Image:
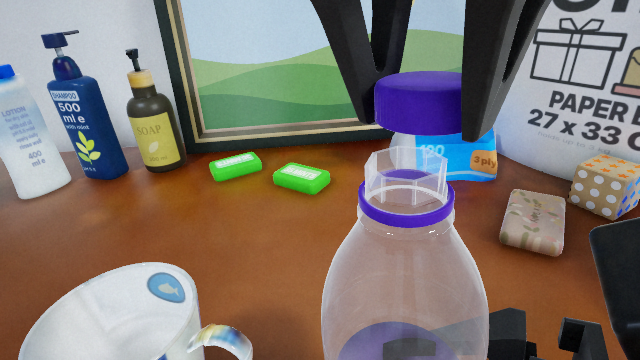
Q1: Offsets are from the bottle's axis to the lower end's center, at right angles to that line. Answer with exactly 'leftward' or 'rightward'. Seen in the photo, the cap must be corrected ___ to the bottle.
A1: leftward
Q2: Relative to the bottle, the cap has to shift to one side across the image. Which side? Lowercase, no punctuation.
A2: left
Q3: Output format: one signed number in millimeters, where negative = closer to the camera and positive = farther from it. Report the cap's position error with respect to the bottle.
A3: 7
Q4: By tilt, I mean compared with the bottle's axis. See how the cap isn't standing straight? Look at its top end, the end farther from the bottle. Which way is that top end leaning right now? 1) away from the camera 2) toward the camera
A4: 1
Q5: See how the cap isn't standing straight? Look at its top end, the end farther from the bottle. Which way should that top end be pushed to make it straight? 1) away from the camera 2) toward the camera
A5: 2
